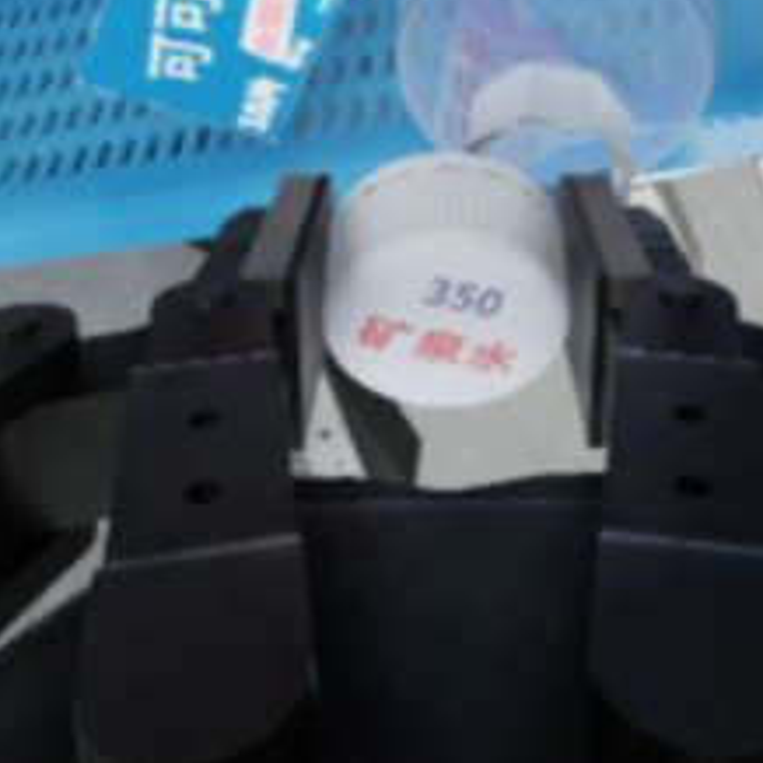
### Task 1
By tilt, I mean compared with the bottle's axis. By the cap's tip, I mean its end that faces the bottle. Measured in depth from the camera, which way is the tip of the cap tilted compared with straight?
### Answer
Away from the camera
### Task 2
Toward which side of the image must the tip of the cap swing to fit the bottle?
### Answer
Right
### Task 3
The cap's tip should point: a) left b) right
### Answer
b
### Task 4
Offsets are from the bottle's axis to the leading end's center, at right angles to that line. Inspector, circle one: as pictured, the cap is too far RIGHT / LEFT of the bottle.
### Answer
Left
